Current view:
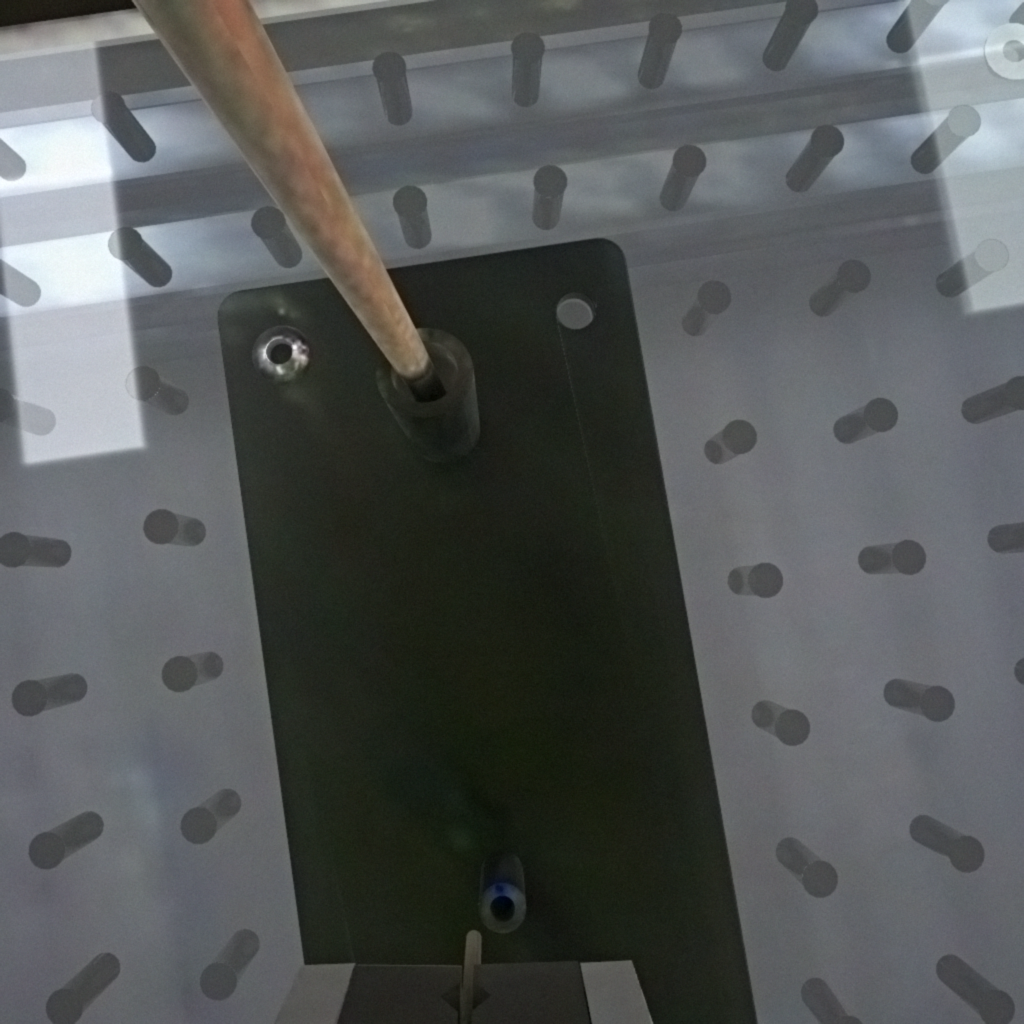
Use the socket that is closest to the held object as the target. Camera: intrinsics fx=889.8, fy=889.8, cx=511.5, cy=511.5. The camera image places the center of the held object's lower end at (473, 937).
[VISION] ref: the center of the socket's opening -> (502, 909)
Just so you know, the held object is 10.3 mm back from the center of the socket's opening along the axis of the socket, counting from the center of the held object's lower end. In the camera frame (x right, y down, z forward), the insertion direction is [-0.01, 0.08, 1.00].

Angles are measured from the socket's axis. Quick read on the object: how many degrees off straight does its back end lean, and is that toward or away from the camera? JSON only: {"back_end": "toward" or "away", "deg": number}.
{"back_end": "toward", "deg": 3}

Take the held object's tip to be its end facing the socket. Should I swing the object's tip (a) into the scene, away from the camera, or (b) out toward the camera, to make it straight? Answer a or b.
b
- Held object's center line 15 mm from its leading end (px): (471, 981)
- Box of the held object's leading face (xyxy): [466, 929, 481, 945]
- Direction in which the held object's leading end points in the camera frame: [-0.03, 0.14, 0.99]
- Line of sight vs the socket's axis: 19°
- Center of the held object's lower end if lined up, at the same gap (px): (502, 937)
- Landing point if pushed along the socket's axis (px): (475, 909)
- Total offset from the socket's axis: 3.8 mm
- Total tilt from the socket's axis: 3°
